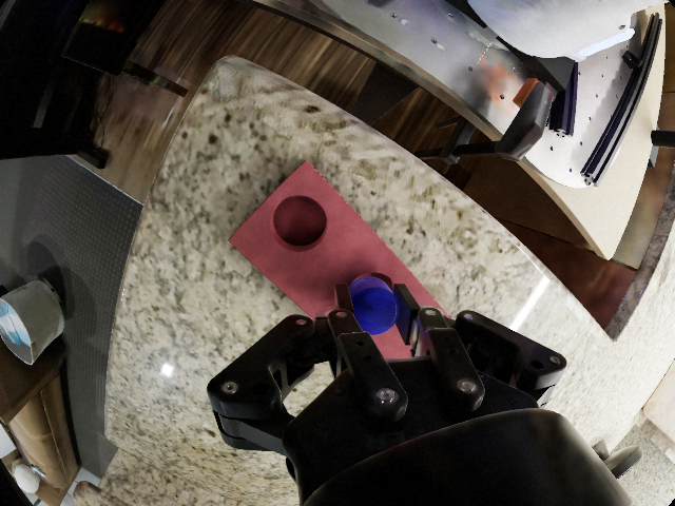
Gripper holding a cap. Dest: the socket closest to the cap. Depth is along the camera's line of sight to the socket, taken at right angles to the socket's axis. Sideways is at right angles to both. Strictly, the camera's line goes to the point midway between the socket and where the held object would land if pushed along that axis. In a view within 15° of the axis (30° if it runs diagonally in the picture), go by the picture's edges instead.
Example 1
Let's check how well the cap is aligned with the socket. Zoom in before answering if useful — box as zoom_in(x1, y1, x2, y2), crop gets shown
zoom_in(300, 260, 410, 370)
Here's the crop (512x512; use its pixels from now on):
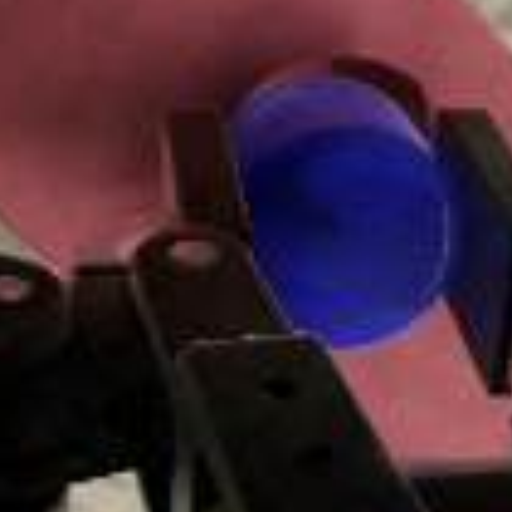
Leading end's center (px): [315, 183]
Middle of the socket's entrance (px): [334, 170]
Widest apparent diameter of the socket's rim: 242 px
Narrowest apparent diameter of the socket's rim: 214 px
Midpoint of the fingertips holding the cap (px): [320, 179]
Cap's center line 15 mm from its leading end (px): [335, 223]
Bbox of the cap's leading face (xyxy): [204, 74, 424, 286]
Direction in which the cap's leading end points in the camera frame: [-0.06, -0.18, 0.98]
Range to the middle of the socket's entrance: 19.2 cm
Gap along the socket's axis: 8 mm
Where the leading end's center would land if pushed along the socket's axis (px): [306, 159]
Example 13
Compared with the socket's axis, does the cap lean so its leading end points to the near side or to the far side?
Far side
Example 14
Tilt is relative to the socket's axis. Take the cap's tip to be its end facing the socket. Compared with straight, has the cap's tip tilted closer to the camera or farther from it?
Farther from the camera.
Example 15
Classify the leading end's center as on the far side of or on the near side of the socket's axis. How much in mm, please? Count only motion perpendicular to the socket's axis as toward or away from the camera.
3 mm to the near side
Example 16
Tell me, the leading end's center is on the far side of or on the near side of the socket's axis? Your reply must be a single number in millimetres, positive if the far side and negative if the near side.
-3
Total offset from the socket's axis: 5 mm
